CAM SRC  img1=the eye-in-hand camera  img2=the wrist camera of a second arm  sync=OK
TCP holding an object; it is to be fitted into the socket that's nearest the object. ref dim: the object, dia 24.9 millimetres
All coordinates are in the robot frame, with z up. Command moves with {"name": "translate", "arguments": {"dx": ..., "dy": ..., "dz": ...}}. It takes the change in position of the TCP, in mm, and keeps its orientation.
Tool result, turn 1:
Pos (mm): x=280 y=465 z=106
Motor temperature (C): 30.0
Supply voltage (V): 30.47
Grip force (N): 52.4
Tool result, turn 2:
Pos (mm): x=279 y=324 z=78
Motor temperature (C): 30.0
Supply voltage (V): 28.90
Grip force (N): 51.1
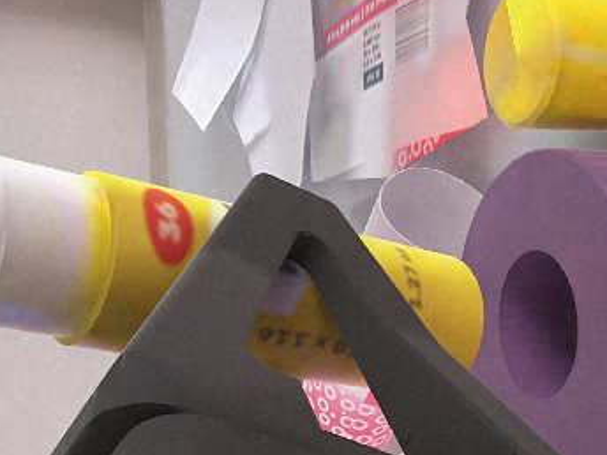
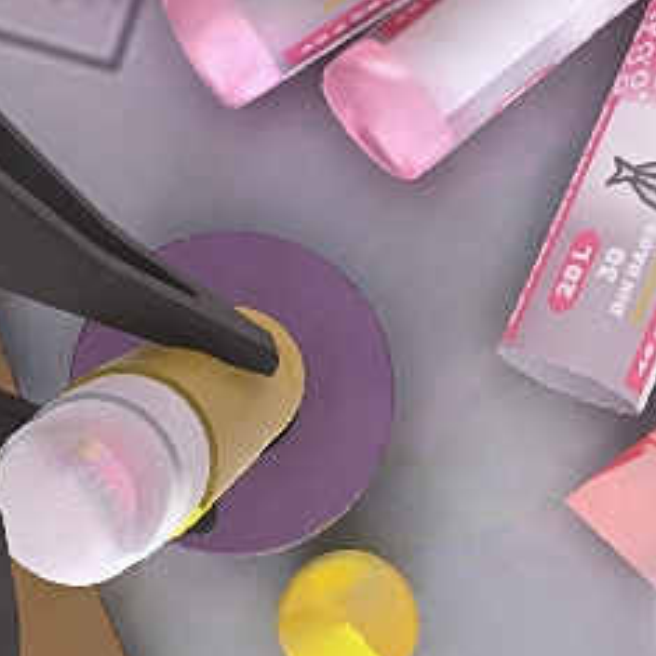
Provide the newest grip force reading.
51.1 N

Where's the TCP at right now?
x=279 y=324 z=78

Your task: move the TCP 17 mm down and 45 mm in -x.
{"name": "translate", "arguments": {"dx": -45, "dy": 0, "dz": -17}}

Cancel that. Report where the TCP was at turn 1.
x=280 y=465 z=106
